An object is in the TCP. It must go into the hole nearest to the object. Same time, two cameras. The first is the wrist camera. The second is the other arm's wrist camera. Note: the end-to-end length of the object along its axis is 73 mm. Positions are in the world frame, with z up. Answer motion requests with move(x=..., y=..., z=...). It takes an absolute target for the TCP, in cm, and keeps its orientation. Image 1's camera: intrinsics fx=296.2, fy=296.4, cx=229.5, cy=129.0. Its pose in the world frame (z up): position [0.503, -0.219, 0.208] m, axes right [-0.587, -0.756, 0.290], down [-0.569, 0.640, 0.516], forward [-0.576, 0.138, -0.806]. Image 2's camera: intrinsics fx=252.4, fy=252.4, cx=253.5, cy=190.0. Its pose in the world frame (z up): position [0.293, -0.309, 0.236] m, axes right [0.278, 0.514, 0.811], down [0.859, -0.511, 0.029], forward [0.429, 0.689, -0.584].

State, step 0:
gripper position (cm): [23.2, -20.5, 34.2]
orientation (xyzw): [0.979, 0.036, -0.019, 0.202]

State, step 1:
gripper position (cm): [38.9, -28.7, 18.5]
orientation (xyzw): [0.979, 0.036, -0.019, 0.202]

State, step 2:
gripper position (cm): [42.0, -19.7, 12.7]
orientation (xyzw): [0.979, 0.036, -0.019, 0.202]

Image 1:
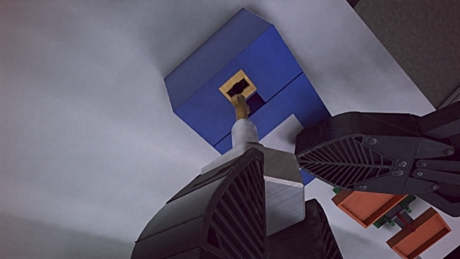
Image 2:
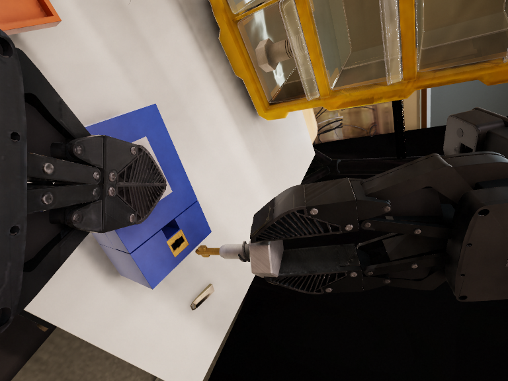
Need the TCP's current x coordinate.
42.0
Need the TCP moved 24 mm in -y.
move(x=42.0, y=-22.1, z=12.7)
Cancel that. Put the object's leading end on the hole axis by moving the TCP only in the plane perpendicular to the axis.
move(x=41.3, y=-19.9, z=12.7)
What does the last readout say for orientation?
[0.979, 0.036, -0.019, 0.202]
